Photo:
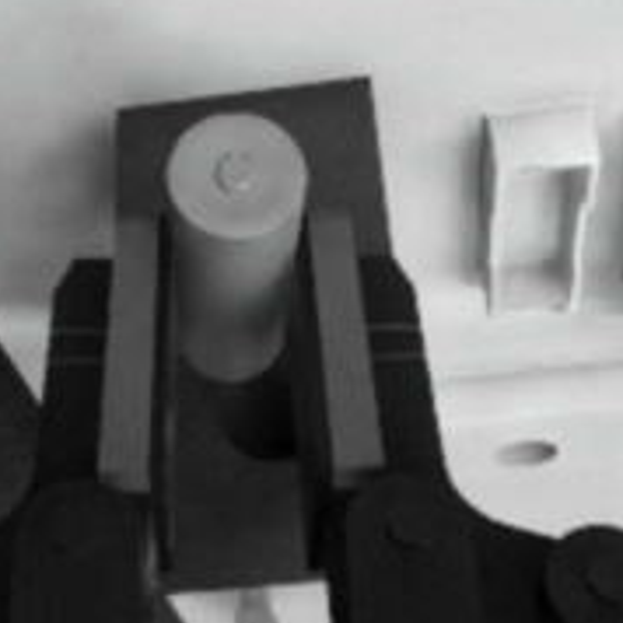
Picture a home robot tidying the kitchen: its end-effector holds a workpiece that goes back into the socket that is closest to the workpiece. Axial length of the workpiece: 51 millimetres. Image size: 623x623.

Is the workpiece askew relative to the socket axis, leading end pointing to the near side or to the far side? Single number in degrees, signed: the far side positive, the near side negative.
+11.0
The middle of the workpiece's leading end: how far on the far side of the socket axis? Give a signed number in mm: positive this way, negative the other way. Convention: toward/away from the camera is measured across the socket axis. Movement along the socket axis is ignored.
+7.9
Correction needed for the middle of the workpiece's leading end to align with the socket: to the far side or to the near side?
near side
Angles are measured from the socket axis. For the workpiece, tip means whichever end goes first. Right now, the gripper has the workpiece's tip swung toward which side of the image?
Left
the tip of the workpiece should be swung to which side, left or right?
right
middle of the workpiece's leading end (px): (230, 332)
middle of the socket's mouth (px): (275, 403)
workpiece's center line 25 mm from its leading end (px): (233, 264)
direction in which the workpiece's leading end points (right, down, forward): [-0.02, 0.41, 0.91]
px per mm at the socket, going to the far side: 6.2
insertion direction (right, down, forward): [0.16, 0.53, 0.83]
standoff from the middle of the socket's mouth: 10.1 mm
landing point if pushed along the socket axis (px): (241, 364)
